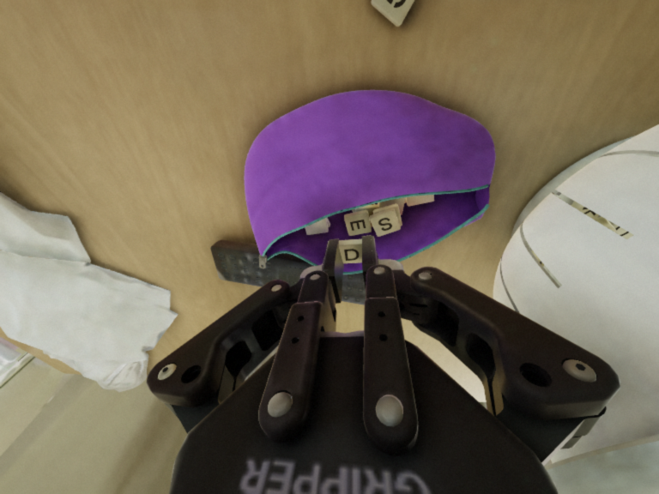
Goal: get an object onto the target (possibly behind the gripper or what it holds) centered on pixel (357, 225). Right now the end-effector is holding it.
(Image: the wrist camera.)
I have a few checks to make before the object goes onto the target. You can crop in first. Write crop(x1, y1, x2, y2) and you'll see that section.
crop(300, 200, 400, 300)
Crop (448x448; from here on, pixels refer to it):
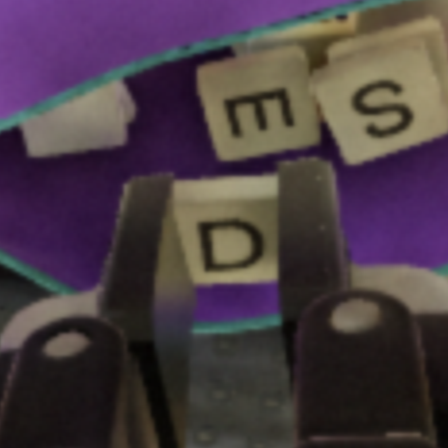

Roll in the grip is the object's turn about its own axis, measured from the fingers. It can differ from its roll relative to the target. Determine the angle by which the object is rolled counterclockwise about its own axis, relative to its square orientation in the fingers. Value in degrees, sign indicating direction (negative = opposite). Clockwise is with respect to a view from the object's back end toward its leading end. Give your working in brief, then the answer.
Across its leading end, its midline runs from x=168, y=224 to x=297, y=216
Square in the fingers, that would run from x=169, y=226 to x=297, y=214
So it's rolled about 4° clockwise
So: -4

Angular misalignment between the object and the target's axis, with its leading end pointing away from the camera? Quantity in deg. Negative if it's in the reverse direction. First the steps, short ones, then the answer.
If it were straight, the object would be seen about 38° from end-on
It's seen about 47° from end-on
Its back end leans 47 - 38 = 9° away from the camera, so its leading end points toward the camera
So: -9

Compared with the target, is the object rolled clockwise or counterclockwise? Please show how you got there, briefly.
Across its leading end, its midline runs from x=168, y=224 to x=297, y=216
Matched to the target, that would run from x=170, y=230 to x=296, y=210
So it's rolled about 8° clockwise
So: clockwise

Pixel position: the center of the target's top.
x=259, y=112

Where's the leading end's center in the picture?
x=232, y=220

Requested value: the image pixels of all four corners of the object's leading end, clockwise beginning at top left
x=161, y=179, x=296, y=171, x=298, y=258, x=175, y=264

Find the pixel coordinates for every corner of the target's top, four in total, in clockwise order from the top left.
x=193, y=77, x=304, y=54, x=322, y=146, x=218, y=165

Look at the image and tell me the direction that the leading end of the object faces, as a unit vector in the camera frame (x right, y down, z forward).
[0.05, -0.73, 0.68]

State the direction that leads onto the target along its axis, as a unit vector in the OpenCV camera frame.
[0.07, -0.61, 0.79]

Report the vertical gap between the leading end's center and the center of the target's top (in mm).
34.0 mm

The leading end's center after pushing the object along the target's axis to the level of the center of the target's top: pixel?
x=231, y=99

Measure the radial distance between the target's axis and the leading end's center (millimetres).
5.5 mm
